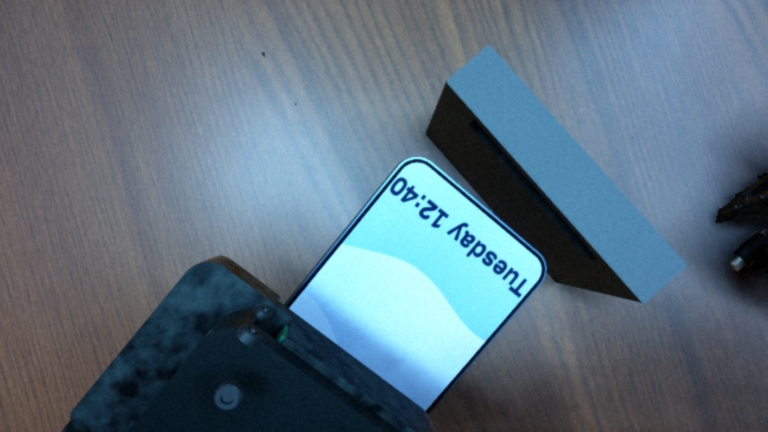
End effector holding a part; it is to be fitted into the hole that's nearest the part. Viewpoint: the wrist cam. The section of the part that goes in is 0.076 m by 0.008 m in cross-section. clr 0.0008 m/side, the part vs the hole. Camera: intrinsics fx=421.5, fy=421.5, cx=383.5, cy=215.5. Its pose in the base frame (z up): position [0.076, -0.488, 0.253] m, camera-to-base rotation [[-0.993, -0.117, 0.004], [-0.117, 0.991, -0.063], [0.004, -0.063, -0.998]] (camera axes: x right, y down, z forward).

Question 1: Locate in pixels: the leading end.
[484, 207]

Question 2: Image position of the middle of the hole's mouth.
[531, 190]

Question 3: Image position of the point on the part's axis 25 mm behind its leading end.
[444, 254]

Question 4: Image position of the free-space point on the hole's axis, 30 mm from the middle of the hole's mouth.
[478, 236]

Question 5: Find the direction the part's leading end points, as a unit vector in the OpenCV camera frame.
[0.64, -0.77, -0.06]

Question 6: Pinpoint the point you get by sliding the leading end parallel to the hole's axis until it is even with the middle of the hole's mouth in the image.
[524, 172]

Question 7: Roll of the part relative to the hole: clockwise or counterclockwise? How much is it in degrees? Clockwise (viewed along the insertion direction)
9° clockwise

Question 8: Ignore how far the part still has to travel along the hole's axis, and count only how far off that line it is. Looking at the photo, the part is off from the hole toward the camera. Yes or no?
Yes

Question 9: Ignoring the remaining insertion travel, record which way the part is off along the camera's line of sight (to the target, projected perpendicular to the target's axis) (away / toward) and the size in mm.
Toward, 9.0 mm

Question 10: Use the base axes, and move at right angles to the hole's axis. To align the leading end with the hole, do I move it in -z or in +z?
-z

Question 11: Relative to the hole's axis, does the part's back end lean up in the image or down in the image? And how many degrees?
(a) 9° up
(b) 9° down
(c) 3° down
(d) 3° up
b

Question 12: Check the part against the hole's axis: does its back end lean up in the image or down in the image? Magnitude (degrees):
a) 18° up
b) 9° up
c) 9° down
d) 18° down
c

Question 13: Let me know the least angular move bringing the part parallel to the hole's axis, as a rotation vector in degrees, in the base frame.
[5, -4, -9]

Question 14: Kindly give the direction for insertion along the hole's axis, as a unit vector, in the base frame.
[-0.68, -0.74, 0.00]

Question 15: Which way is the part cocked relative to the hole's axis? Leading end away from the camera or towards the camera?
Towards

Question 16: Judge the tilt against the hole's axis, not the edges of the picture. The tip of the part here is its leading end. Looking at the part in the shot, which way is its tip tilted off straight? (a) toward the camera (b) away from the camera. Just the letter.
a
